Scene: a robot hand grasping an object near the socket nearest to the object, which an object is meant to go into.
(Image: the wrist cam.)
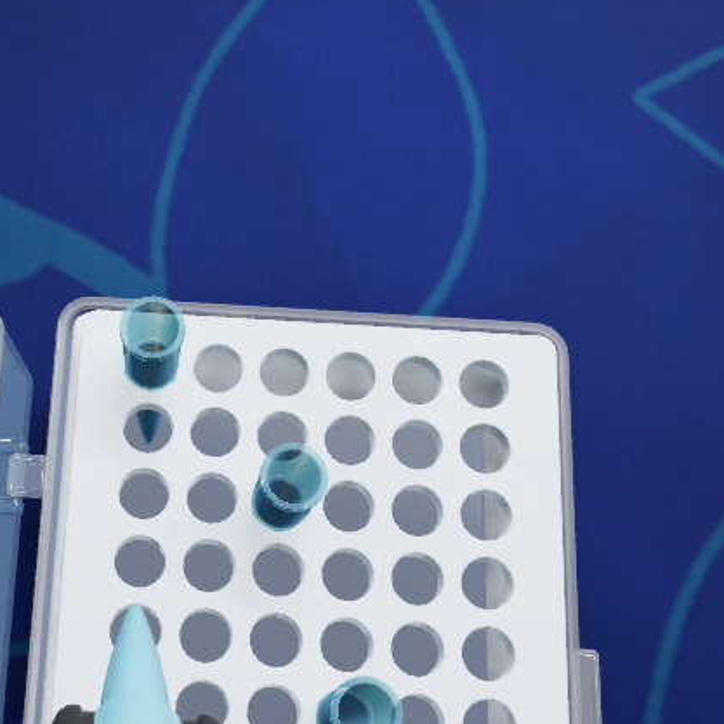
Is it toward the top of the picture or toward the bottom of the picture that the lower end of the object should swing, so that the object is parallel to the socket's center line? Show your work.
Lower end at (135, 608)
30 mm back along its center line: (134, 672)
If it were straight, that would be at (133, 579)
The difference has a component of 92.2 px toward the bottom of the picture
At about 9.56 px/mm, that's 92.2 / 9.56 = 9.6 mm
Its rear end leans asin(9.6 / 30) = 19° that way, so its lower end points toward the top of the picture
Final answer: down
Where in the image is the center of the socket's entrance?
(135, 631)
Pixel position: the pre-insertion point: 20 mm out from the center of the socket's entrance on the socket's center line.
(134, 618)
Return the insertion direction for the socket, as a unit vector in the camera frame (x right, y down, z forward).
[0.01, 0.32, 0.95]
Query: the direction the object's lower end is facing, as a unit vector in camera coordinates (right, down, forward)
[0.00, 0.00, 1.00]
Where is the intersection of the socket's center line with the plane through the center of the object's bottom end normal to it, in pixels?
(133, 608)
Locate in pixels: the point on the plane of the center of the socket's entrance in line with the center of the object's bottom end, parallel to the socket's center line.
(136, 631)
